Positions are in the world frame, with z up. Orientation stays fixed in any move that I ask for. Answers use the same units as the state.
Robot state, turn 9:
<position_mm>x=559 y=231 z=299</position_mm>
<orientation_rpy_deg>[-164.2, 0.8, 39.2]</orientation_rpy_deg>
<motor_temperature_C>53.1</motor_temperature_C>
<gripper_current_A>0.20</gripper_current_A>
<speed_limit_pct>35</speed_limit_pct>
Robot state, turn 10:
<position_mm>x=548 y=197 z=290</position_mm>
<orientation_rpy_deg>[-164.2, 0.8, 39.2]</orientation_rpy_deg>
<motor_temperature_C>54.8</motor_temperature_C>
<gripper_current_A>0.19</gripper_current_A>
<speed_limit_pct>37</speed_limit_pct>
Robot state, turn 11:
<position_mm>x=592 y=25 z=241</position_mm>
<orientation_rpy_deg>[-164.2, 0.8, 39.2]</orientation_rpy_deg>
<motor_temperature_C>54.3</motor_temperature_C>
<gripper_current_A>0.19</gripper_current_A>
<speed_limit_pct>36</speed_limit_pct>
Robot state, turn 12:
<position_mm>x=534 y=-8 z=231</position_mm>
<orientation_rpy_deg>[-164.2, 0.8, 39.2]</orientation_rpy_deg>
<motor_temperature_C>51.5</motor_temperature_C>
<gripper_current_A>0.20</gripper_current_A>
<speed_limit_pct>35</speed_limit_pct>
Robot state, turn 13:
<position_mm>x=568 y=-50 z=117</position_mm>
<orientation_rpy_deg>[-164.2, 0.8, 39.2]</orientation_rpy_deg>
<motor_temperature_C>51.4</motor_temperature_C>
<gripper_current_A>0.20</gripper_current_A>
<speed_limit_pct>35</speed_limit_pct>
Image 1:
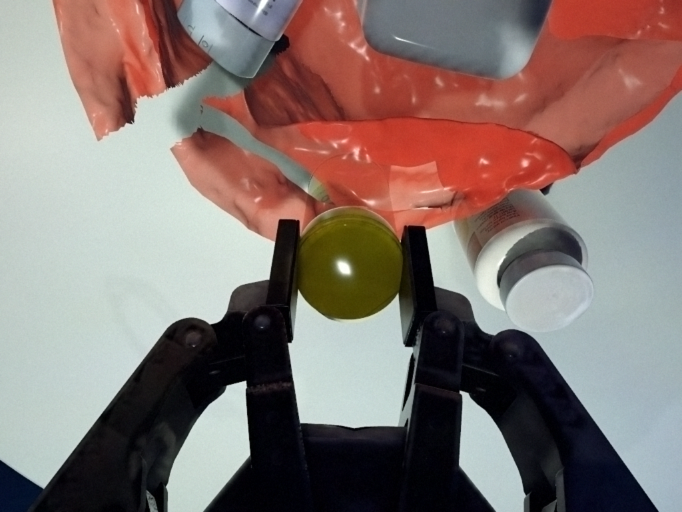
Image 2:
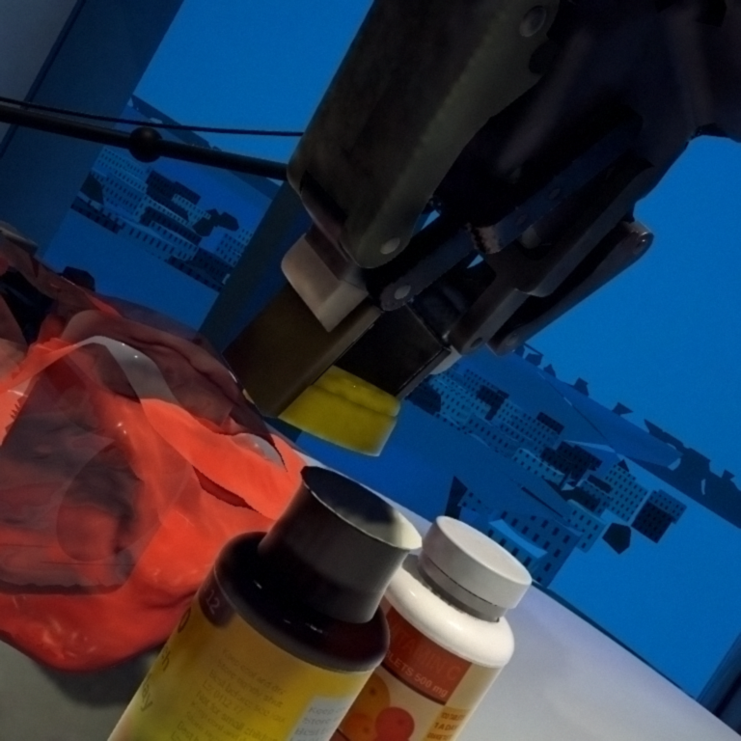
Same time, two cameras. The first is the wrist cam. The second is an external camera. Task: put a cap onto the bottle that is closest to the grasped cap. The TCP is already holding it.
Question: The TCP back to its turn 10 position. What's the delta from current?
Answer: x=-20 y=247 z=173

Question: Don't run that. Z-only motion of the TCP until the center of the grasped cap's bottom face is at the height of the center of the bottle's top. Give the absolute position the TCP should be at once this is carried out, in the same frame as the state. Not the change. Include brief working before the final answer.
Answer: Now at x=568 y=-50 z=117
Move by x=0 y=0 z=-9
x: 568 + 0 = 568
y: -50 + 0 = -50
z: 117 - 9 = 108
Final answer: x=568 y=-50 z=108
